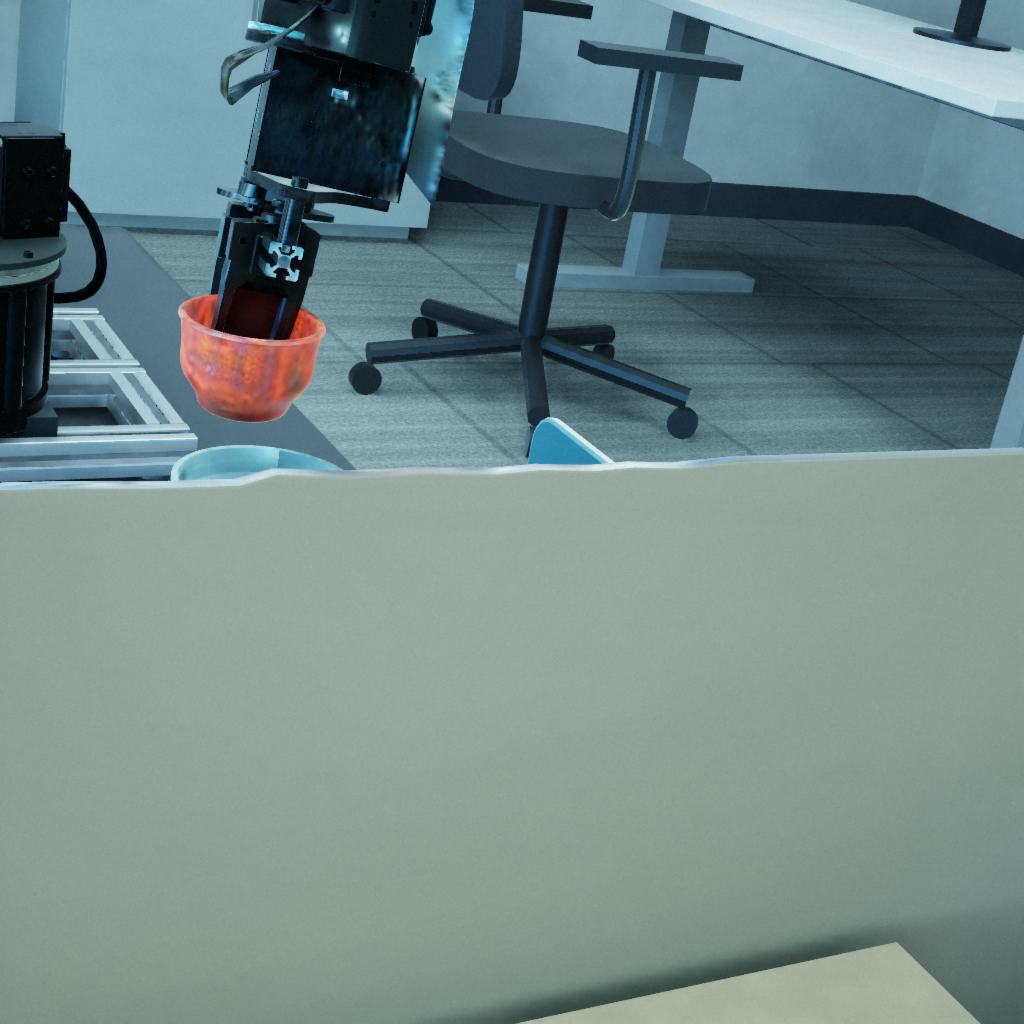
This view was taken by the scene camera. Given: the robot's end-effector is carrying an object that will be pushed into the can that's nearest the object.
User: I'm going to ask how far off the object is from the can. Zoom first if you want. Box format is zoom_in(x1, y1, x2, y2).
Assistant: zoom_in(70, 200, 470, 600)
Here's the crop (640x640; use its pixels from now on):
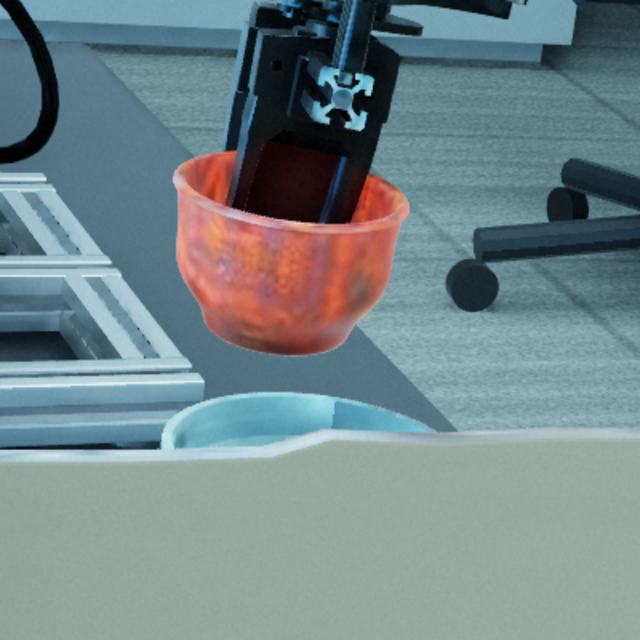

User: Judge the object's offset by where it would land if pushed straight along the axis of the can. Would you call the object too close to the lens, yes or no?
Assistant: Yes

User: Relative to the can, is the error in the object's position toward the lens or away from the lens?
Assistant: Toward the lens

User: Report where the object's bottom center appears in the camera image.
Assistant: (275, 334)

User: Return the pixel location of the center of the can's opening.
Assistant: (315, 449)

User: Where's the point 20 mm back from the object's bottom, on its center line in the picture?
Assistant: (286, 242)

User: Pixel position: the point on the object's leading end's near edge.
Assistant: (271, 359)

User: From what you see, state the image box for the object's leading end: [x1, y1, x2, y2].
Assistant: [204, 309, 344, 361]

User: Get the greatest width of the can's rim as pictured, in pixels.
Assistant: 284

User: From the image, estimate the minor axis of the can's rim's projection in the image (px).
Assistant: 108

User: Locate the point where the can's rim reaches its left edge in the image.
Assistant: (172, 432)

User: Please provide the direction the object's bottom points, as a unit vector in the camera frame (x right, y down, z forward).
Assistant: [-0.18, 0.91, 0.38]

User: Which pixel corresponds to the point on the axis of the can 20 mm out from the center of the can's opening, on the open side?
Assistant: (325, 361)

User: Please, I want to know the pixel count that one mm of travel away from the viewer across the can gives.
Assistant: 1.8

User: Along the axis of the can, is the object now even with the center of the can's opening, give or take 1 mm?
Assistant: no

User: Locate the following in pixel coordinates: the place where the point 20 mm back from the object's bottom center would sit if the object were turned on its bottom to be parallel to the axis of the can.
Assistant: (285, 242)

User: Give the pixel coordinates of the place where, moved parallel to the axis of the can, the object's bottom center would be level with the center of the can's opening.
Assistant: (261, 455)

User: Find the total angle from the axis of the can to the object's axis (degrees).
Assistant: 1
